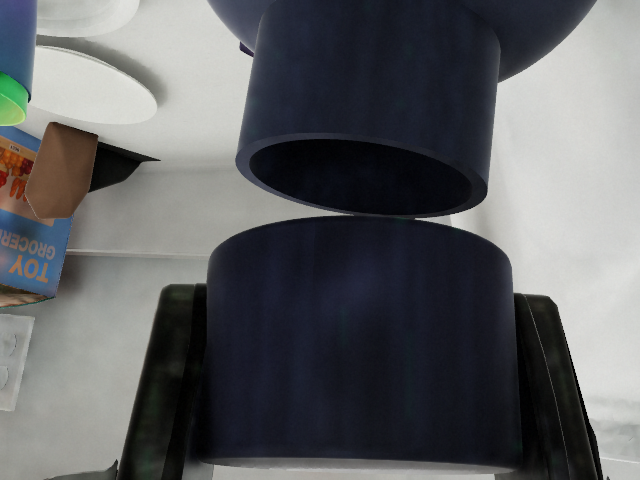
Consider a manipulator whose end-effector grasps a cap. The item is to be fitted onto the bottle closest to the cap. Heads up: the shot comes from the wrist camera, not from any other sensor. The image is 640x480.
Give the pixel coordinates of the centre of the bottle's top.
(359, 182)
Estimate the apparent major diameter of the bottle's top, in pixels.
253 px
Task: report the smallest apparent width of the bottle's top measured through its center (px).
80 px
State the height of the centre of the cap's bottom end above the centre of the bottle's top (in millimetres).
12.3 mm
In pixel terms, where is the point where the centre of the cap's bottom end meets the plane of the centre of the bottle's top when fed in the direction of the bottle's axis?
(369, 185)
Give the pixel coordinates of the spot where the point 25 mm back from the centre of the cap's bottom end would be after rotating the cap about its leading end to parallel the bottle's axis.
(334, 446)
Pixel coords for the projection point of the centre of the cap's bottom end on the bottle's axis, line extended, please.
(348, 264)
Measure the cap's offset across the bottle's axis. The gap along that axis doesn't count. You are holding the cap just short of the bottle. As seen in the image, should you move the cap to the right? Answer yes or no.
No
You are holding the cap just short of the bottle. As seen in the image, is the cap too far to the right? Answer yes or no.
Yes
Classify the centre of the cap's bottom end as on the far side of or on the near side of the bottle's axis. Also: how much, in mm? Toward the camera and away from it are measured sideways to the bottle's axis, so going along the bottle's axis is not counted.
far side, 1.0 mm
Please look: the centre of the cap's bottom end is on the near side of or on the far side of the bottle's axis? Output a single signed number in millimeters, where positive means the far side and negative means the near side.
1.0
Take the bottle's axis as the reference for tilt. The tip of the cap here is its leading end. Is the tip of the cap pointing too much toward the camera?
No
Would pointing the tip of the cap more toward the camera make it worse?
No
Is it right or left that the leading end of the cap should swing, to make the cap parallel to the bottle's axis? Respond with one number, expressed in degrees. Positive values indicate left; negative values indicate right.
-6
